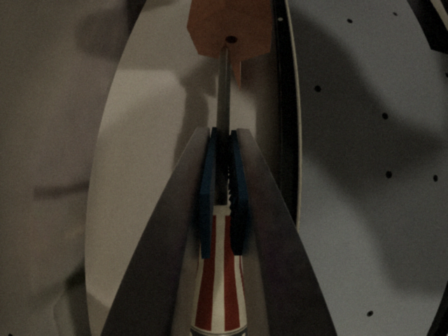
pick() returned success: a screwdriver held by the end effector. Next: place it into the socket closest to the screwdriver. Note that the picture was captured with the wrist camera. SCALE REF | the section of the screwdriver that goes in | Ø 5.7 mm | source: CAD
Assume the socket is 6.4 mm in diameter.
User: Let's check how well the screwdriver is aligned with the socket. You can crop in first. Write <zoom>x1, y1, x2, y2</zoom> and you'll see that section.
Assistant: <zoom>180, 0, 280, 100</zoom>
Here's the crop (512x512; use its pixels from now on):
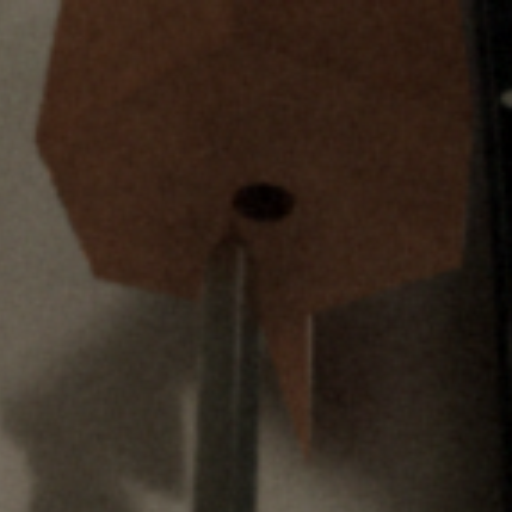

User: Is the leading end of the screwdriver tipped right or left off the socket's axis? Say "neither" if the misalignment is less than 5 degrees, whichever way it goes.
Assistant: neither

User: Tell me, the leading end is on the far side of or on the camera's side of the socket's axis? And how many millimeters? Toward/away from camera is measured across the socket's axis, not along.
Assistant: camera's side, 2.0 mm

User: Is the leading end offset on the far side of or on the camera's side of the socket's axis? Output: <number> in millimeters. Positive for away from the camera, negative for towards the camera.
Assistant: -2.0

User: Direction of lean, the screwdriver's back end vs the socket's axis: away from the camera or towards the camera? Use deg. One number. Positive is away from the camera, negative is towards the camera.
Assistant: 0

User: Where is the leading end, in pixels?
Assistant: (234, 213)

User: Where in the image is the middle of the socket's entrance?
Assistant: (262, 203)

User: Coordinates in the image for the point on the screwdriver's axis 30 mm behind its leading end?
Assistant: (223, 473)

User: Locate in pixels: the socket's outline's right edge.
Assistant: (294, 204)

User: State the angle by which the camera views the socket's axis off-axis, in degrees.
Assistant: 50 degrees

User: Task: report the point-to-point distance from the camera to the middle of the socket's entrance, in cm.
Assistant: 11.8 cm

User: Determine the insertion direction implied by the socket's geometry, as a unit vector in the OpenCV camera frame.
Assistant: [0.04, -0.99, 0.10]

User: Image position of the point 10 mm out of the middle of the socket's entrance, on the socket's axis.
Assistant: (260, 278)

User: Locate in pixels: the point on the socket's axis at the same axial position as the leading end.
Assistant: (261, 226)

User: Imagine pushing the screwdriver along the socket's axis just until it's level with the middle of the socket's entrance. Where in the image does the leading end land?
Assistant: (235, 189)

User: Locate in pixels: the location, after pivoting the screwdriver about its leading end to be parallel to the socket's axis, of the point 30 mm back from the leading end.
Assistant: (221, 474)

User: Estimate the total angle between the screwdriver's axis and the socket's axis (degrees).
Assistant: 1 degree
